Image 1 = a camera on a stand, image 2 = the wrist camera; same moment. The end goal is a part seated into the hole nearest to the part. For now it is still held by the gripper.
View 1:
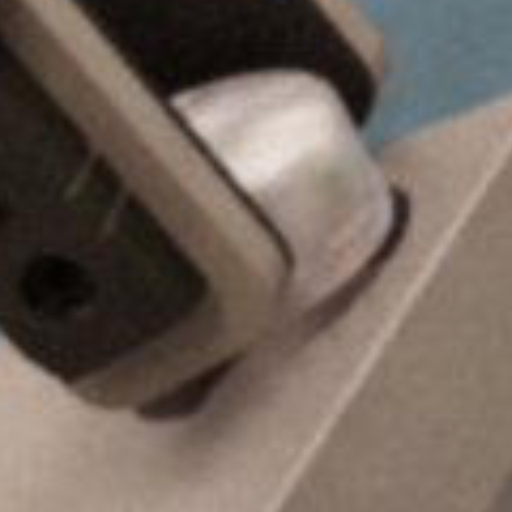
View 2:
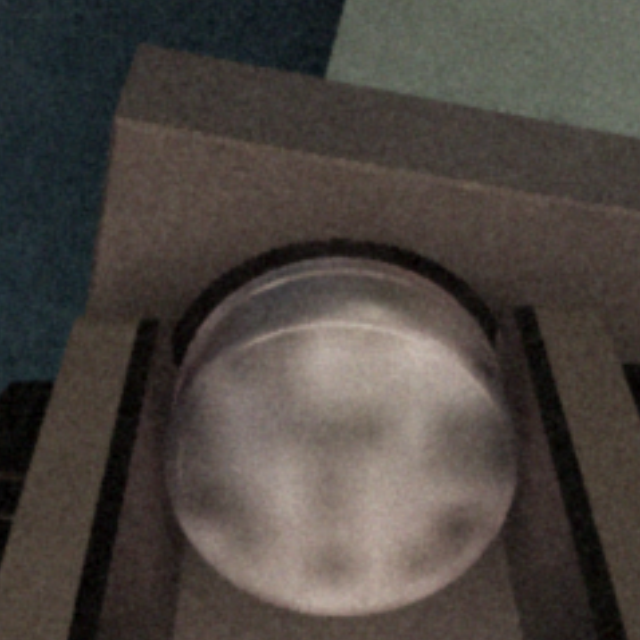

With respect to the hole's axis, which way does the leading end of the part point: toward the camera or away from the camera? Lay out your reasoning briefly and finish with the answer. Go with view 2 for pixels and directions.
If it were straight, the part would be seen about 39° from end-on
It's seen about 25° from end-on
Its rear end leans 39 - 25 = 14° toward the camera, so its leading end points away from the camera
So: Away
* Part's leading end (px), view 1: x=245, y=266
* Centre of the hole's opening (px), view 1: x=268, y=302
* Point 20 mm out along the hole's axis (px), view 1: x=129, y=130
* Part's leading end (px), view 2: x=340, y=411
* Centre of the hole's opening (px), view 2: x=336, y=388
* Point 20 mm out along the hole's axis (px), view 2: x=344, y=549
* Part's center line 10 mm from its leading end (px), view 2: x=341, y=465
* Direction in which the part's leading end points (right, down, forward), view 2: [-0.02, -0.12, 0.99]
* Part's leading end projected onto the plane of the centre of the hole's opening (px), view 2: x=338, y=383
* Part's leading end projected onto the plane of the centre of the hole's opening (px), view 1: x=272, y=301
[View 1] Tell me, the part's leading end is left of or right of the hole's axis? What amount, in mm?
Right, 0.3 mm
